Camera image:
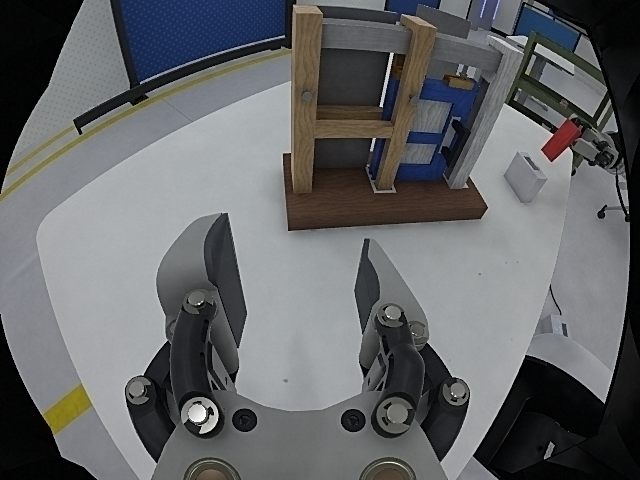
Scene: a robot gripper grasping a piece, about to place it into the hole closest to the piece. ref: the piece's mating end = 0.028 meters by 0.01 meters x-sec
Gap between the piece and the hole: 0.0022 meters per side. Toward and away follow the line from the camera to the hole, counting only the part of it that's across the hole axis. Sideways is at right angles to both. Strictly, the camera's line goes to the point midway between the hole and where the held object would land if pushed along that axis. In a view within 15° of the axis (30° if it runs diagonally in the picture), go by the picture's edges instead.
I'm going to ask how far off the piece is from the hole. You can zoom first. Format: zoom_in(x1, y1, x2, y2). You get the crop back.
zoom_in(510, 100, 610, 200)
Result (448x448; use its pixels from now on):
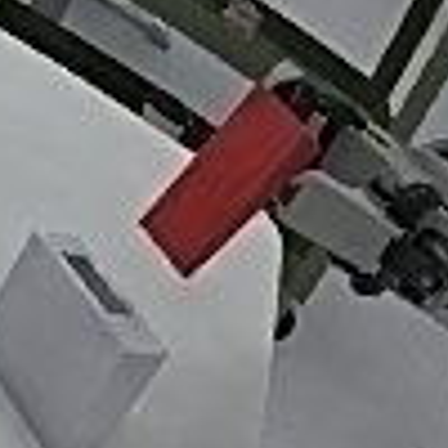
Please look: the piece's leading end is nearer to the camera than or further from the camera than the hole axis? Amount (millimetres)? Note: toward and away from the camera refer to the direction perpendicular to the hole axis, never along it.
Unclear from this view: probably between 20.0 mm nearer and 3.0 mm nearer. I'd look again from closer, or from another side.
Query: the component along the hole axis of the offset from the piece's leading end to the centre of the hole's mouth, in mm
28.9
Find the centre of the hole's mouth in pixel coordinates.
(96, 283)
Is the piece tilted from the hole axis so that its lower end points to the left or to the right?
left
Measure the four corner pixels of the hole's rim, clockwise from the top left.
(59, 251), (84, 255), (133, 316), (107, 314)
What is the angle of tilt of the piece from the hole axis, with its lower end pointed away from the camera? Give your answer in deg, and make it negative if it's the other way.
-17
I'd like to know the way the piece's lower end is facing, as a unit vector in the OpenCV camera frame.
[-0.41, 0.57, 0.71]
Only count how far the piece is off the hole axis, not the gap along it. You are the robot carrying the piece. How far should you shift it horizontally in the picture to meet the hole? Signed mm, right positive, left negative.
-13.5 mm
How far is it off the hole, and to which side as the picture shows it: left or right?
13.5 mm to the right
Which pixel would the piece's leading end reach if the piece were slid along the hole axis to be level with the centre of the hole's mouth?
(122, 313)
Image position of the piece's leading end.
(161, 250)
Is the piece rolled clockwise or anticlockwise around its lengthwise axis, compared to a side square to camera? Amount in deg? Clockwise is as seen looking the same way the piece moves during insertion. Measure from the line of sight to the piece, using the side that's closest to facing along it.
32 degrees clockwise
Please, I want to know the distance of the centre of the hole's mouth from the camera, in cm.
51.0 cm
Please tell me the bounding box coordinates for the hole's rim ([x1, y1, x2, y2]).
[59, 251, 133, 316]
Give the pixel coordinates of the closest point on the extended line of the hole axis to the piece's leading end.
(134, 221)
